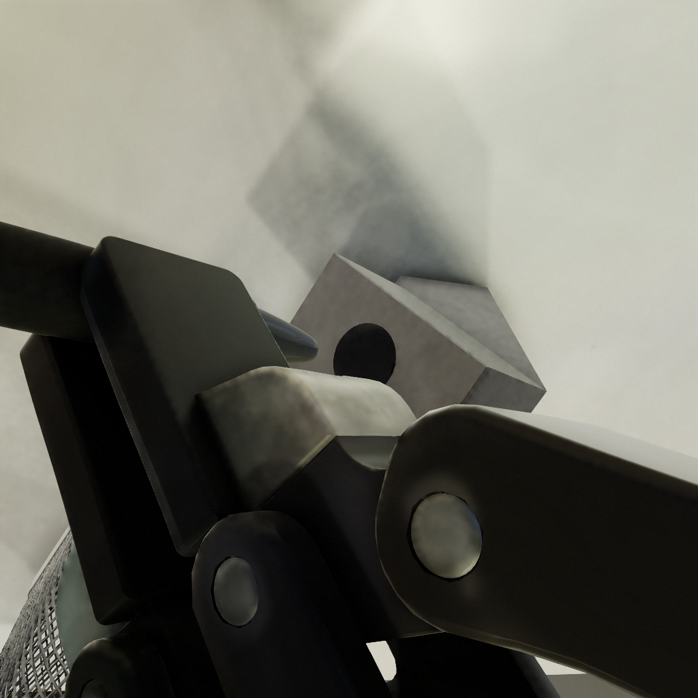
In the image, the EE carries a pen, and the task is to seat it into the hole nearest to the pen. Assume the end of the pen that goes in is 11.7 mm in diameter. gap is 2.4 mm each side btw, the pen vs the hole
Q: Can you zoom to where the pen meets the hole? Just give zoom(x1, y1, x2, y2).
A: zoom(230, 200, 530, 500)
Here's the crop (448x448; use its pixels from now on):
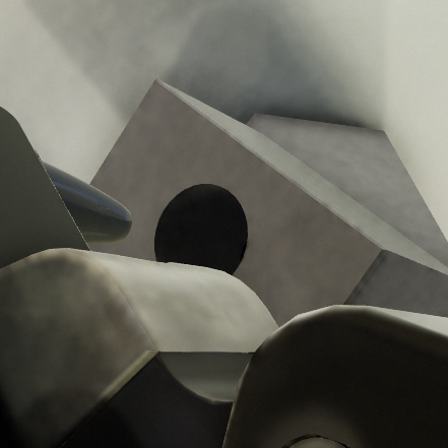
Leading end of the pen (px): [120, 224]
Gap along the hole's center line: 32.1 mm
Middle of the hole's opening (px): [199, 237]
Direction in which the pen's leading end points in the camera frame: [0.62, 0.18, 0.76]
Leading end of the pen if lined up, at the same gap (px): [55, 192]
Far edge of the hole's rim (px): [157, 224]
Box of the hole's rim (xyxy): [154, 183, 247, 293]
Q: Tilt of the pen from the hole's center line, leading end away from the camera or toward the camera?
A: Toward
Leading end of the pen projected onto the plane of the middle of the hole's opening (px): [259, 266]
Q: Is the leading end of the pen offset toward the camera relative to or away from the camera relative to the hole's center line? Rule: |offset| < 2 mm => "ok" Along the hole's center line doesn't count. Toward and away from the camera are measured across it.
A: Toward
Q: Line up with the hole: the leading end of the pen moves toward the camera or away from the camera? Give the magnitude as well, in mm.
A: Away, 11.3 mm
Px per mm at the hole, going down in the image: 6.8
